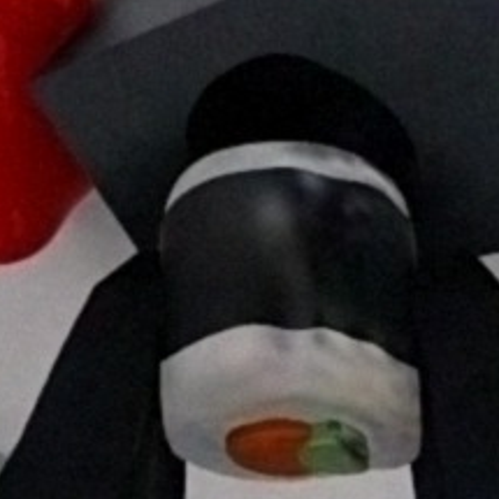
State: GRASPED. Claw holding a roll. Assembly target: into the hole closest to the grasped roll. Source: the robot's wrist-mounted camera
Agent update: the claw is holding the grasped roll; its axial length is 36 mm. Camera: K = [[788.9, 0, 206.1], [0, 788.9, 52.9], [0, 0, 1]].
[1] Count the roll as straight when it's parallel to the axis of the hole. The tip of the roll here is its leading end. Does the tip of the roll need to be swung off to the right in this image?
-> Yes.

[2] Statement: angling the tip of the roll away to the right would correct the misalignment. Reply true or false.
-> true

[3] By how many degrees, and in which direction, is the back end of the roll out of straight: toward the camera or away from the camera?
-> 15°, away from the camera

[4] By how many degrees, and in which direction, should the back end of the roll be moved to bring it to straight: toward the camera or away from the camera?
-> 15°, toward the camera

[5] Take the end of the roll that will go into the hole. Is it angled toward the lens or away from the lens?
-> Toward the lens
